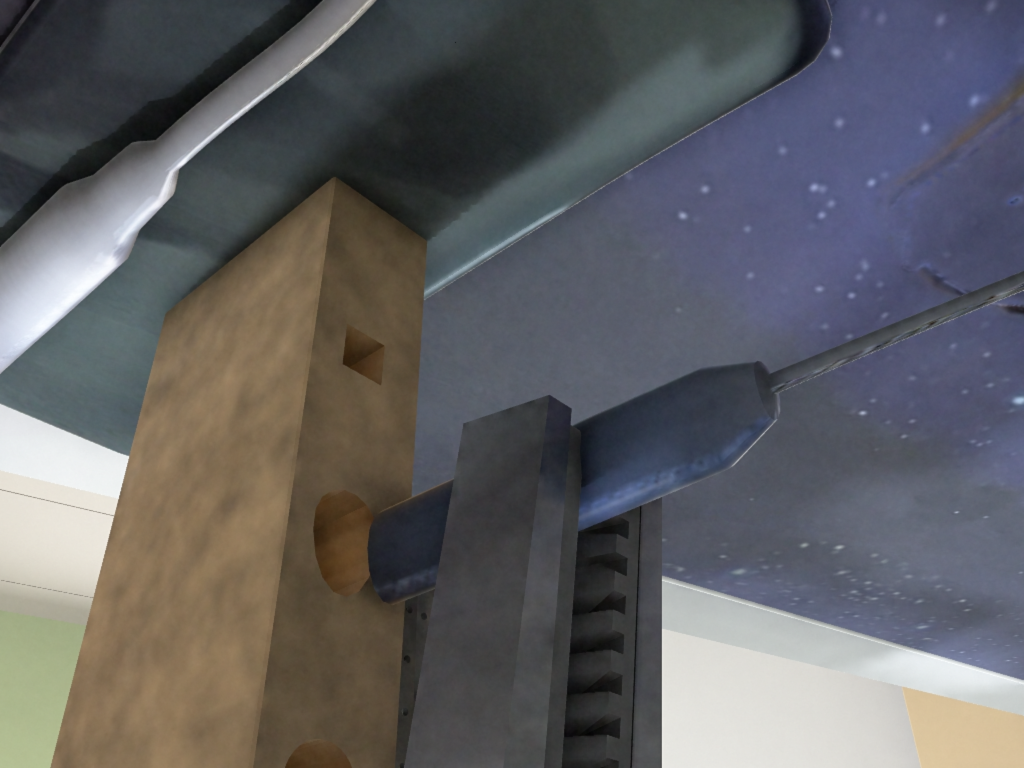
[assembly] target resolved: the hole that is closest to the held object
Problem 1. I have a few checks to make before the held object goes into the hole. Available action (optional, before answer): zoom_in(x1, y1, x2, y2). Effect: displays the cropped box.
zoom_in(230, 308, 690, 768)
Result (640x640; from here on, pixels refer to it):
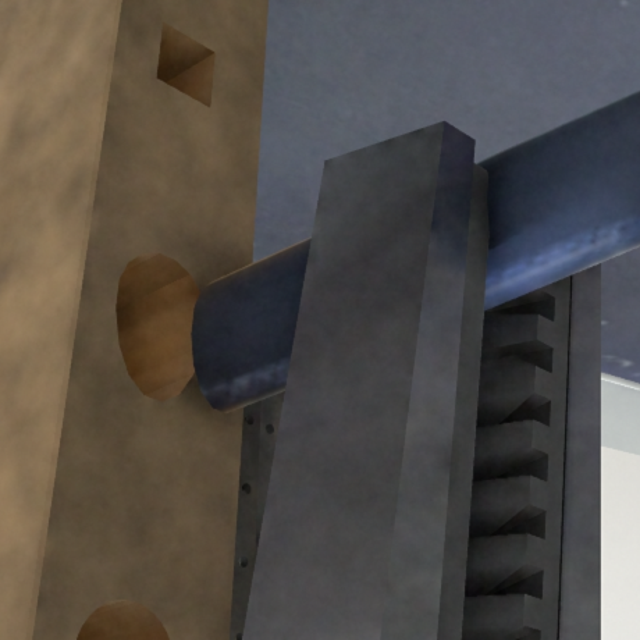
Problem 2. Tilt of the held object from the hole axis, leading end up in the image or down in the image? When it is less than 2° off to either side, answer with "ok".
ok
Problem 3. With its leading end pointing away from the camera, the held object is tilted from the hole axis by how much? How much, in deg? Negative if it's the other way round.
1
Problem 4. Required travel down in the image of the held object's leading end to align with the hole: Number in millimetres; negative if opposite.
-4
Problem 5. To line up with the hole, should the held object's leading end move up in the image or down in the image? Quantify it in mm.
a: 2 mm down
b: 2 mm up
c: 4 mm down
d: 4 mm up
d
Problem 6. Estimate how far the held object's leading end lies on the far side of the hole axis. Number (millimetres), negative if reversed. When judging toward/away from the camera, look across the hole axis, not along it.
5
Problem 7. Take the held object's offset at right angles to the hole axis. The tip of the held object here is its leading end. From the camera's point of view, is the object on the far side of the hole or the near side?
The far side
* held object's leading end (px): [219, 347]
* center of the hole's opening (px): [160, 325]
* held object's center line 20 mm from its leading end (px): [381, 280]
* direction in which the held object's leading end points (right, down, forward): [-0.73, 0.38, 0.56]
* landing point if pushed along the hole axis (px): [211, 351]
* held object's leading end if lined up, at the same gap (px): [168, 321]
